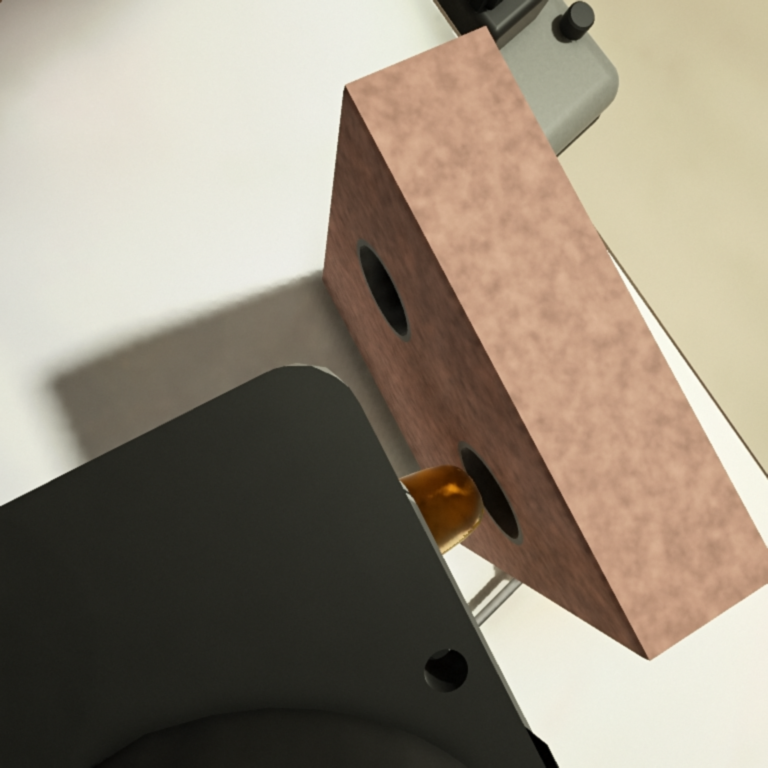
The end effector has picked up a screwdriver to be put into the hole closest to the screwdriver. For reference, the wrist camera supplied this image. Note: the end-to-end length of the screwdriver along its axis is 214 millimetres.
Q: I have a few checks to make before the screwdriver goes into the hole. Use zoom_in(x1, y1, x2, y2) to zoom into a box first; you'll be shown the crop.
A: zoom_in(420, 380, 620, 580)
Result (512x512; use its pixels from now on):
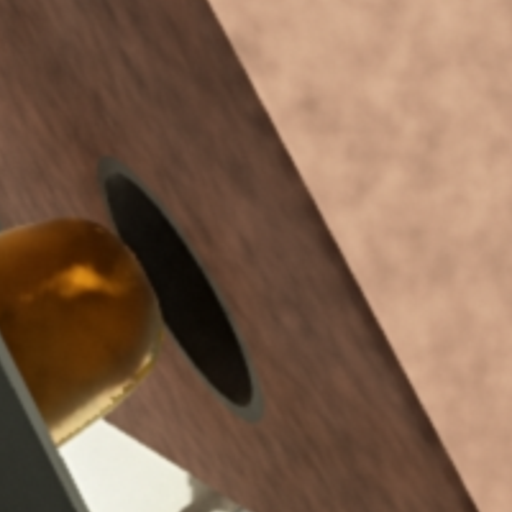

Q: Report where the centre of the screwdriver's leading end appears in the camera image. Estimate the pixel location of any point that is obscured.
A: [140, 275]

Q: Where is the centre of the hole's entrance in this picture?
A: [175, 288]

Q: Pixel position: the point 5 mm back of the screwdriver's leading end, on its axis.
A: [98, 298]

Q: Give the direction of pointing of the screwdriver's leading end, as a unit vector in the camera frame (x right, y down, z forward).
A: [0.88, -0.44, 0.14]

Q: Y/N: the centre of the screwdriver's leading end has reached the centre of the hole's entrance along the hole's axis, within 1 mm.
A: Yes

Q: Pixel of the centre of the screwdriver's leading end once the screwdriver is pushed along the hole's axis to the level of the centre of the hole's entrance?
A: [146, 272]

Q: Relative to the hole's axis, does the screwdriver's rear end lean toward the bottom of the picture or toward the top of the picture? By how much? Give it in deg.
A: 1° up

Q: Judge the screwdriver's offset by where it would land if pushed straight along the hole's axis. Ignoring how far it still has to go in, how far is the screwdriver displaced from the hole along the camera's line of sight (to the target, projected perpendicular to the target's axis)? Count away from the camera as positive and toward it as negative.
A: +7.6 mm

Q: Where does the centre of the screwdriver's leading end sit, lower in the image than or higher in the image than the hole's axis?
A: Higher

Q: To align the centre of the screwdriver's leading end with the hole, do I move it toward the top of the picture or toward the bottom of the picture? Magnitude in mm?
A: 2.8 mm down

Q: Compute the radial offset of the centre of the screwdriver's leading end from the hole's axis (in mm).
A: 8.1
